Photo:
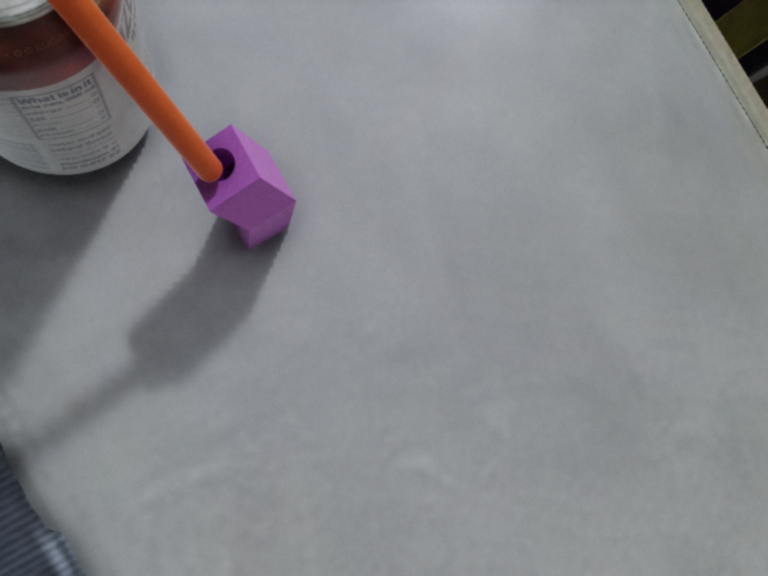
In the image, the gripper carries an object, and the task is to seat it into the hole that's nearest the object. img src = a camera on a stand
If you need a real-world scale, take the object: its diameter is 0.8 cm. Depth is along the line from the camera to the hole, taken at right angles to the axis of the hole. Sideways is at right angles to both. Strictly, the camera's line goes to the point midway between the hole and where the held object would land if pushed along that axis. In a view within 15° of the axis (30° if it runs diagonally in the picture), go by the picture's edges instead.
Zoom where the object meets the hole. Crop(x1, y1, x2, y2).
crop(140, 120, 260, 240)
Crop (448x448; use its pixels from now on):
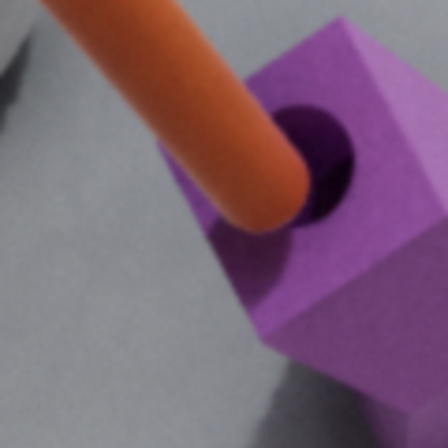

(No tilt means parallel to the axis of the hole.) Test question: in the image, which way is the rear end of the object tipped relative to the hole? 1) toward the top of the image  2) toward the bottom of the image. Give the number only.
1

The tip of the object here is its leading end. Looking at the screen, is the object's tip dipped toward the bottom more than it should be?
Yes
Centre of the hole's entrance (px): x=295, y=166
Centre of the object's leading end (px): x=265, y=190
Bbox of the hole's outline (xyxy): [237, 105, 354, 228]
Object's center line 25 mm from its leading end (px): x=137, y=35
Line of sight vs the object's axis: 36.5°
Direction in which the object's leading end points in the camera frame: [0.21, 0.35, 0.91]
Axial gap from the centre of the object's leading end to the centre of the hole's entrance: 3.7 mm
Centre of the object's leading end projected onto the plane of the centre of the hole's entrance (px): x=284, y=201
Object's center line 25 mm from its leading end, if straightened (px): x=122, y=107
